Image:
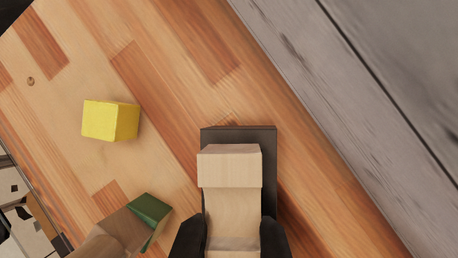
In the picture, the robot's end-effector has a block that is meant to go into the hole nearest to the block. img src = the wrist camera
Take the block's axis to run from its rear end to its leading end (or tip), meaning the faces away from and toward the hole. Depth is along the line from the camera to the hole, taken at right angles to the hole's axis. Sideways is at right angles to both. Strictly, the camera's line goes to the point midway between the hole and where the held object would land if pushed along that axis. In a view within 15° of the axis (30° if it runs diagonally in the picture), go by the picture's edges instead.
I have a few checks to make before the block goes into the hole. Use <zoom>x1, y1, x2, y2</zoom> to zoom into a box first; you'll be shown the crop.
<zoom>130, 18, 370, 258</zoom>
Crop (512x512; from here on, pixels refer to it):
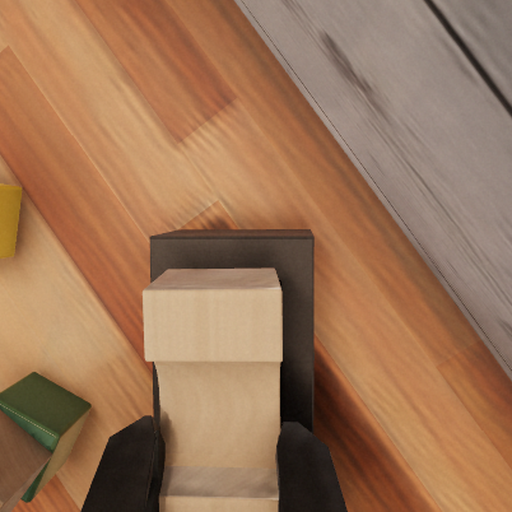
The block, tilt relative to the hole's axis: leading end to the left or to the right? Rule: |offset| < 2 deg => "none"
left
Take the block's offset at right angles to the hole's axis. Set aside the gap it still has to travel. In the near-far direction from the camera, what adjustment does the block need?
Move it farther from the camera.
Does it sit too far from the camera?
No.
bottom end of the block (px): (223, 378)
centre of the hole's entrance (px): (227, 385)
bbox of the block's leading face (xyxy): [166, 267, 278, 486]
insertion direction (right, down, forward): [0.17, -0.07, 0.98]
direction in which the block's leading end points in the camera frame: [0.09, -0.08, 0.99]
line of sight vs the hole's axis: 22 deg
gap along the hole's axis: 13.7 mm
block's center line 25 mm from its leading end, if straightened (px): (206, 418)
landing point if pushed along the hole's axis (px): (230, 362)
